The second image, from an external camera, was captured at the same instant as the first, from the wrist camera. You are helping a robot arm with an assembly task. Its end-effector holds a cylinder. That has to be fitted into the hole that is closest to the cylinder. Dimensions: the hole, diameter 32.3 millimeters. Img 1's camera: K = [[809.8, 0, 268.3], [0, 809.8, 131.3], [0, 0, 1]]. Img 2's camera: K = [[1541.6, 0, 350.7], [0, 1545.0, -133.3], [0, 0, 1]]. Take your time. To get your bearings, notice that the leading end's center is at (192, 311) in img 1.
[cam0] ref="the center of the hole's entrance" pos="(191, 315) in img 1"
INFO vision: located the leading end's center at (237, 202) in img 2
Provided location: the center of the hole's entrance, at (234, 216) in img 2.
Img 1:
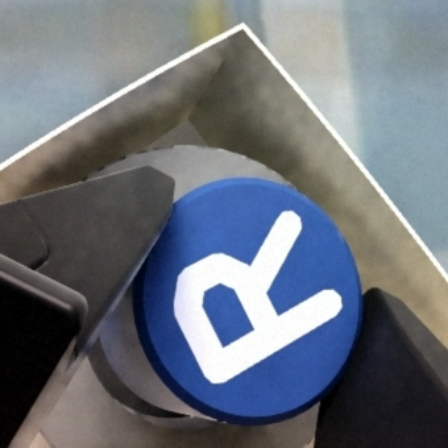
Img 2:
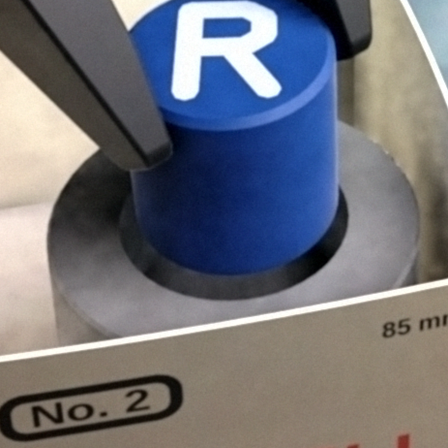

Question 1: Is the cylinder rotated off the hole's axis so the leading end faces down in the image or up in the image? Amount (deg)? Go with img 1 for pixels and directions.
2° down
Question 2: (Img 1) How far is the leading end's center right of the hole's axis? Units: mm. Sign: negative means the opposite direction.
0
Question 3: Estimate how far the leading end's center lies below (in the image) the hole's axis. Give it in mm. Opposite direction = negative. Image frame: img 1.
0
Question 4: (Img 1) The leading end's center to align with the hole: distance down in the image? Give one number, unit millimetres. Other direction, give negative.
0
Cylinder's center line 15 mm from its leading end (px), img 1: (220, 305)
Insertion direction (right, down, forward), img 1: [-0.25, 0.24, 0.94]
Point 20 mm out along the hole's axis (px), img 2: (229, 104)
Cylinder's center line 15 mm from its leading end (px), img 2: (231, 124)
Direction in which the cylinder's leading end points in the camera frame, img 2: [0.01, 0.82, 0.57]
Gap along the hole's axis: 3 mm
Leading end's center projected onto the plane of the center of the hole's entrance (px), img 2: (238, 216)
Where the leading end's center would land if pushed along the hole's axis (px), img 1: (189, 312)
